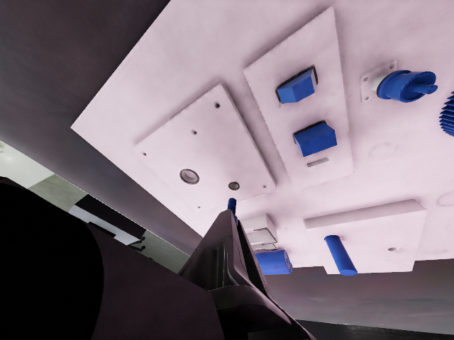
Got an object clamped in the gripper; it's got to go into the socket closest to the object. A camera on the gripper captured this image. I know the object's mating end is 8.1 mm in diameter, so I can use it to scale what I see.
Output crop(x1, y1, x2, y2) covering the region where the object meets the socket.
crop(190, 150, 290, 250)
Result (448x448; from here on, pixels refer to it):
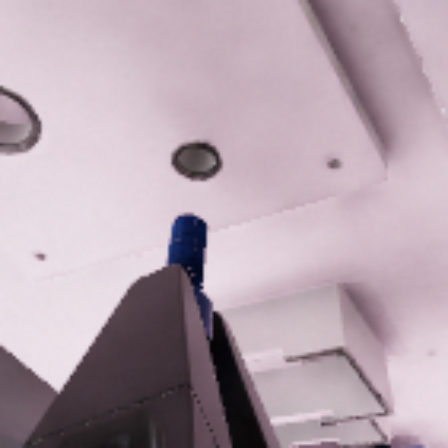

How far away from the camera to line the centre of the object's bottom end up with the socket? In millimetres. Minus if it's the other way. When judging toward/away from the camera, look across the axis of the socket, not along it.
-3.7

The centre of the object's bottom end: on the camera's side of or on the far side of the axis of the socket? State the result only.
Far side
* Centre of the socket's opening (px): [196, 161]
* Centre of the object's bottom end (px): [190, 225]
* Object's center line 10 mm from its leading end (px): [185, 261]
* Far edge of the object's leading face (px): [188, 237]
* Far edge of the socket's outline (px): [194, 174]
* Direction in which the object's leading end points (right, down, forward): [0.12, -0.58, 0.81]
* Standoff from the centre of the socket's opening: 16.8 mm
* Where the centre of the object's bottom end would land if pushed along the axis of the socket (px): [196, 172]
